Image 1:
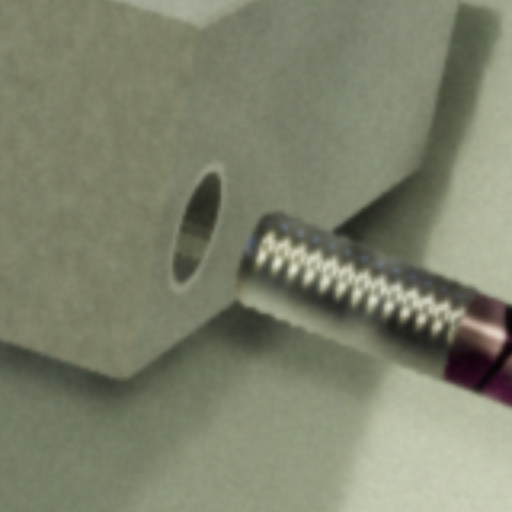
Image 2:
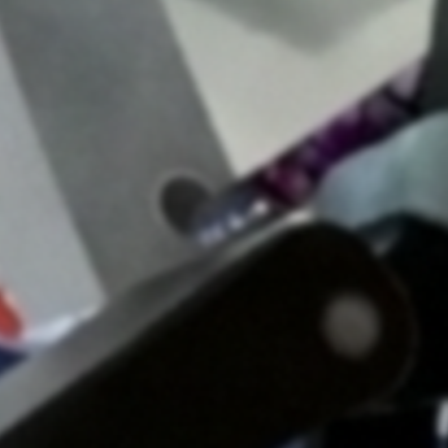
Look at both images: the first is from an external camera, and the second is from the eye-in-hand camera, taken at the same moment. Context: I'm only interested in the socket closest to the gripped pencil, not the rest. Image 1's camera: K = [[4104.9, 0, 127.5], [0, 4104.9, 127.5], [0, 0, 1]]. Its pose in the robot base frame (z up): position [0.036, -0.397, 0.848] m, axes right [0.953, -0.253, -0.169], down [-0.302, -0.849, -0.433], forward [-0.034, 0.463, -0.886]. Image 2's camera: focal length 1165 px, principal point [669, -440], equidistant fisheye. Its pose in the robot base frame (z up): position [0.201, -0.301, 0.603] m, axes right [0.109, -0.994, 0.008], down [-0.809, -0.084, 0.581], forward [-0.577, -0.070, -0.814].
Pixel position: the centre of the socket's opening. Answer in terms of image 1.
[197, 227]
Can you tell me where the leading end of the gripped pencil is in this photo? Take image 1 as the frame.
[250, 254]
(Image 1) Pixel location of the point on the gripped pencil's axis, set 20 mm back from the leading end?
[476, 343]
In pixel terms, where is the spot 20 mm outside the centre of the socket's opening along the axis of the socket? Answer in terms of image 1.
[418, 298]
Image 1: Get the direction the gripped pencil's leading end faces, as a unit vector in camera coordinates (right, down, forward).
[-0.91, -0.36, 0.20]
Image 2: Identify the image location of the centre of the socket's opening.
[187, 205]
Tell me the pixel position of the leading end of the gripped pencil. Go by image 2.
[213, 229]
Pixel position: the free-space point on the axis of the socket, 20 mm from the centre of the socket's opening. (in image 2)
[244, 178]
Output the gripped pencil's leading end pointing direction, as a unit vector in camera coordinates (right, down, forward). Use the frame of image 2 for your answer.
[-0.70, 0.65, 0.29]
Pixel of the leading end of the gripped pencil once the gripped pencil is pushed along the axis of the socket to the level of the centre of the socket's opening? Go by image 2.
[195, 236]
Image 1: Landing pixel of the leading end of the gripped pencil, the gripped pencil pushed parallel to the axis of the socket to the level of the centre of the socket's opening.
[177, 230]
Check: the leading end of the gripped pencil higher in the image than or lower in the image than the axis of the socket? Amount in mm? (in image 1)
Lower, 0.7 mm
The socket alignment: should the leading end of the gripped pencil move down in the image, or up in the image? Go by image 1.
Up
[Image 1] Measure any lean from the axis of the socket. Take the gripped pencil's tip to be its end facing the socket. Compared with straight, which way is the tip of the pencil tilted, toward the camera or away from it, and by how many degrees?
Toward the camera, 6.8°
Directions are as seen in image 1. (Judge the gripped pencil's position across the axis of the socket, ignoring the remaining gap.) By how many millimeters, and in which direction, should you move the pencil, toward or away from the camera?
5.0 mm away from the camera
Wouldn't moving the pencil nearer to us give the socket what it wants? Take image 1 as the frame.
No
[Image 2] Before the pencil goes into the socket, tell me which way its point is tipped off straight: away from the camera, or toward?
Toward
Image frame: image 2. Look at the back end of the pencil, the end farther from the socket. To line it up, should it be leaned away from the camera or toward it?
Toward it
